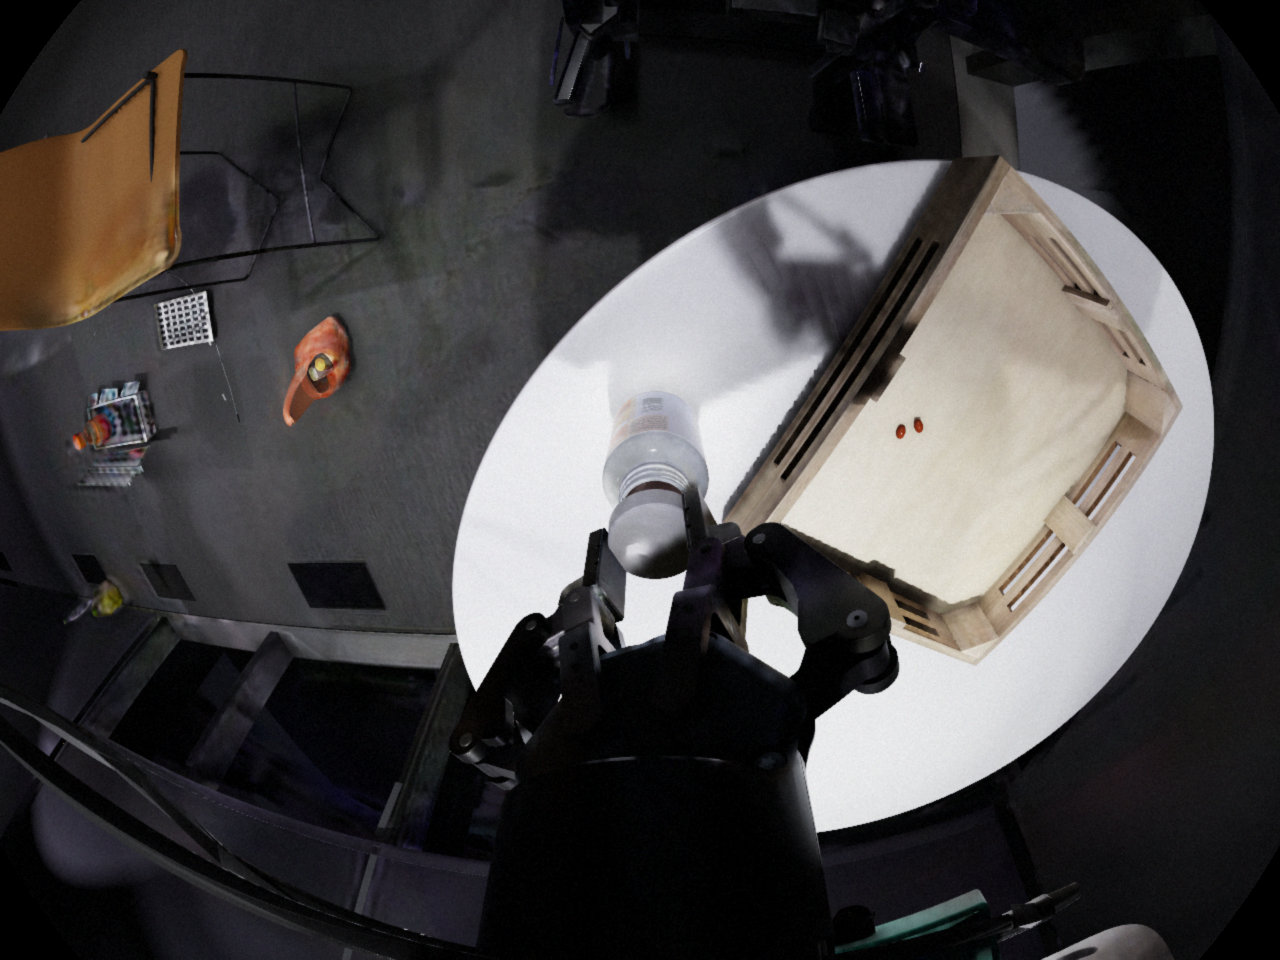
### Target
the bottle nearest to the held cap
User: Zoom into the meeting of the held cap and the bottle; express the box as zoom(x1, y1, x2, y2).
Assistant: zoom(580, 390, 770, 580)
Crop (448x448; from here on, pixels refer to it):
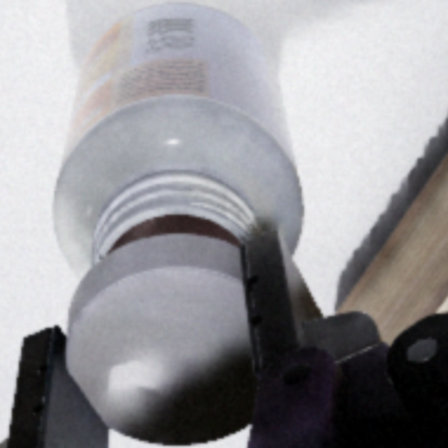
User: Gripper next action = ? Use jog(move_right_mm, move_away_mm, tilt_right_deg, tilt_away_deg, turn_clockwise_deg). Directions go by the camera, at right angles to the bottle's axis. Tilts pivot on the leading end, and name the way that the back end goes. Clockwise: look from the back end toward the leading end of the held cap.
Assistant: jog(0.0, 7.5, -1, -1, 0)
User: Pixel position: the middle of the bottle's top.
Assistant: (177, 281)
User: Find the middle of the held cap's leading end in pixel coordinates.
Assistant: (177, 326)
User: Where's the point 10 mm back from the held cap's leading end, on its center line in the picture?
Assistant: (178, 360)
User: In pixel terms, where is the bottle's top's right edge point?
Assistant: (263, 281)
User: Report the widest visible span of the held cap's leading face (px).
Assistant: 220
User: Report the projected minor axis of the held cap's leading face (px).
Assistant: 177
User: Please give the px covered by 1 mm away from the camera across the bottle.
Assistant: 4.1
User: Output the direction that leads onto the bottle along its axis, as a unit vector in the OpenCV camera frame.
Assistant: [0.03, -0.49, 0.87]
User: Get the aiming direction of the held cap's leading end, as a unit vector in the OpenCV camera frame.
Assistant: [0.01, -0.51, 0.86]
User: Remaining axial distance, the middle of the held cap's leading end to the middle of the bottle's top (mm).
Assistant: 26.9 mm
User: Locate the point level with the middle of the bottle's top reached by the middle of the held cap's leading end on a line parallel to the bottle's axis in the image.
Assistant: (178, 249)
